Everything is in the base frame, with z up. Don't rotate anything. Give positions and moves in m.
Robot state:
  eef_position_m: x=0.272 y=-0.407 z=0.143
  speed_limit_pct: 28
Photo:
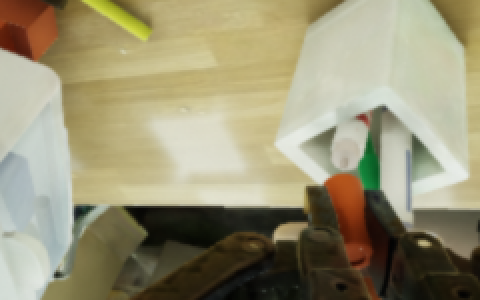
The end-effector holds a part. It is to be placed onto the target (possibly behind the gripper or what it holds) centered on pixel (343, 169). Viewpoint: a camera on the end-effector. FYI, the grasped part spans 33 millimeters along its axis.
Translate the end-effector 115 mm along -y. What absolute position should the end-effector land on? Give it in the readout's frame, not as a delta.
x=0.272 y=-0.522 z=0.143
